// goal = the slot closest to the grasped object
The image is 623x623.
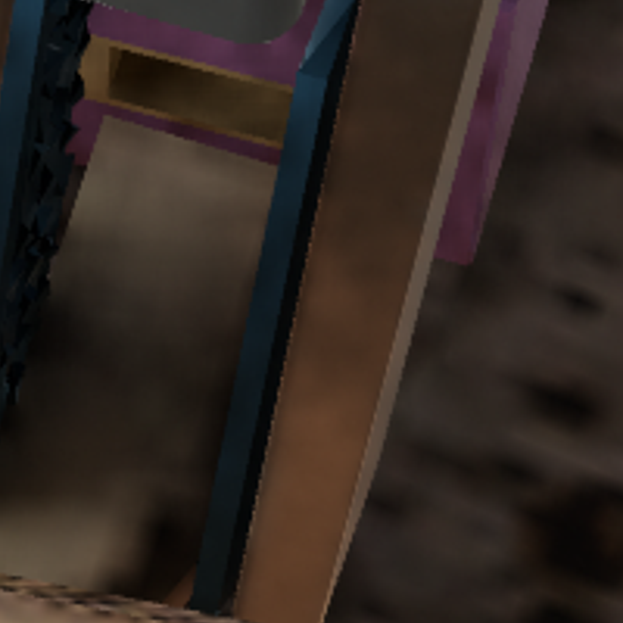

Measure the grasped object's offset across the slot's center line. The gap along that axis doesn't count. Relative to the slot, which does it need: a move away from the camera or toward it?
toward
